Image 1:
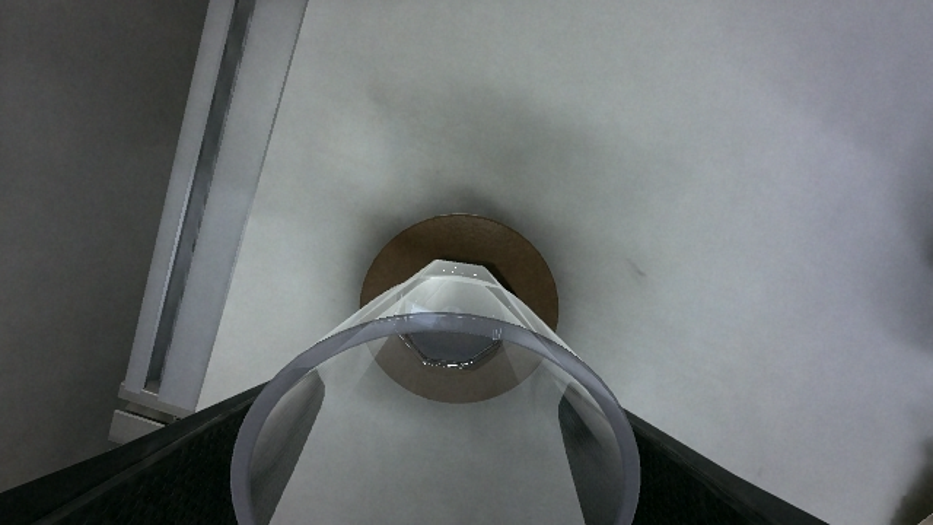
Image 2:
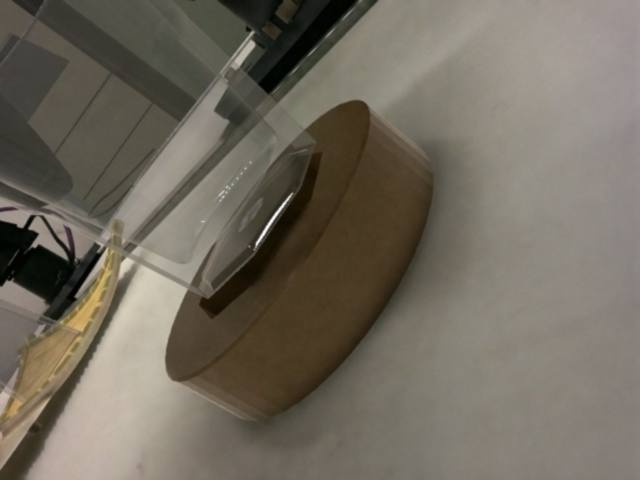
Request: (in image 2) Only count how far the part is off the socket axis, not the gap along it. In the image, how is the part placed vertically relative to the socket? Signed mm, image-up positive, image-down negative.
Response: +2 mm

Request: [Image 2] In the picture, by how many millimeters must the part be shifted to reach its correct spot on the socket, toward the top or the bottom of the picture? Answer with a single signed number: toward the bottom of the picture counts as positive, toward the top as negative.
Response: +2 mm

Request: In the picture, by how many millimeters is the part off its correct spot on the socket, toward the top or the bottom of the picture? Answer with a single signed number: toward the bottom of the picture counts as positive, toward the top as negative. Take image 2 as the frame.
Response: -2 mm

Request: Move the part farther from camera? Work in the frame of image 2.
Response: Yes

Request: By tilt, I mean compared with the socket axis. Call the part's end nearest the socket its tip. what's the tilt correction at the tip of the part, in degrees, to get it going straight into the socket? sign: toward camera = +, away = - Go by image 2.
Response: -2°
